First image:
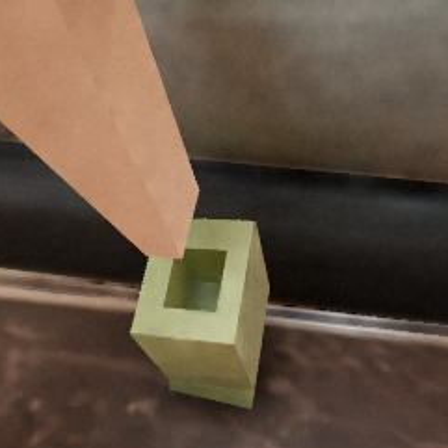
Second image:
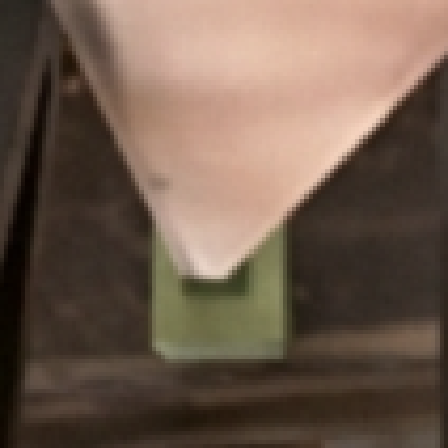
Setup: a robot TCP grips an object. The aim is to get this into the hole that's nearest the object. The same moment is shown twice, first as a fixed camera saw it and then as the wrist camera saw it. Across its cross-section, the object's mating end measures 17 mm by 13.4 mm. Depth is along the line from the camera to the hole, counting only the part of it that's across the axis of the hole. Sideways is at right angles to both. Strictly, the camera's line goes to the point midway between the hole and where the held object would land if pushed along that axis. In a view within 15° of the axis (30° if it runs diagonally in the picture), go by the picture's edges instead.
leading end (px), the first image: (173, 223)
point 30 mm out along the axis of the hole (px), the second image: (208, 228)
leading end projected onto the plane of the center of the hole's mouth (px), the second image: (211, 254)
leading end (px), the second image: (205, 232)
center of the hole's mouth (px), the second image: (214, 252)
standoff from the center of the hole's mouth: 27.2 mm
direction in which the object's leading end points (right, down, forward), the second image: [-0.07, 0.43, 0.90]
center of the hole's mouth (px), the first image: (195, 278)
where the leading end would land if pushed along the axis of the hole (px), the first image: (198, 277)
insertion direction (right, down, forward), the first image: [0.24, 0.41, 0.88]
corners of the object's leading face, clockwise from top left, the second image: (185, 188), (229, 190), (225, 278), (180, 275)
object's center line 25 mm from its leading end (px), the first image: (127, 155)
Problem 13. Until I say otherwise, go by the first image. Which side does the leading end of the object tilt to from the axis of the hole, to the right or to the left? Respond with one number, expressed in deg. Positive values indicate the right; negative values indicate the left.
6
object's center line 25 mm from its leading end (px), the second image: (210, 202)
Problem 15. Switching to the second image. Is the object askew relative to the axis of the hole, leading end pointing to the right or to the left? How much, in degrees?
5 degrees left
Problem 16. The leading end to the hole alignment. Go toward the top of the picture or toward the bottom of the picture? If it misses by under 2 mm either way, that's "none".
none
